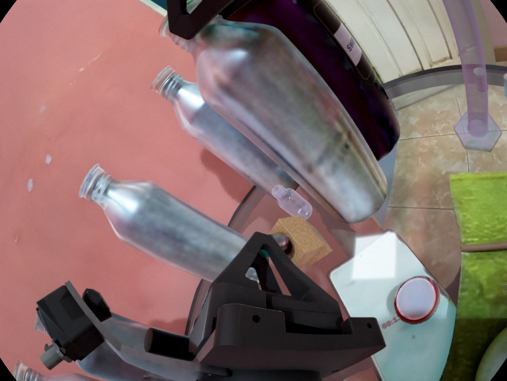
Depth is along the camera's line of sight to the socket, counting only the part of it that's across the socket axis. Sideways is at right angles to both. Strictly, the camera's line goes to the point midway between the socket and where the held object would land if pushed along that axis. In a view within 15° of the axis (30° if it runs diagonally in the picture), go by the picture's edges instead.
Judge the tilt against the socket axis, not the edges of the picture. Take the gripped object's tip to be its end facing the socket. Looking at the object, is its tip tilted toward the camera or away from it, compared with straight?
away
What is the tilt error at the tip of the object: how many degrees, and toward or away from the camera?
7° away from the camera
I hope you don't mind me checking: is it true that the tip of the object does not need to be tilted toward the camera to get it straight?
No
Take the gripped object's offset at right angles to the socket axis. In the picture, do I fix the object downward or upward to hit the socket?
Fix it downward in the picture.
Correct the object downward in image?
Yes
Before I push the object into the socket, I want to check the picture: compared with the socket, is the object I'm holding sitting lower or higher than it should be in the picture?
higher
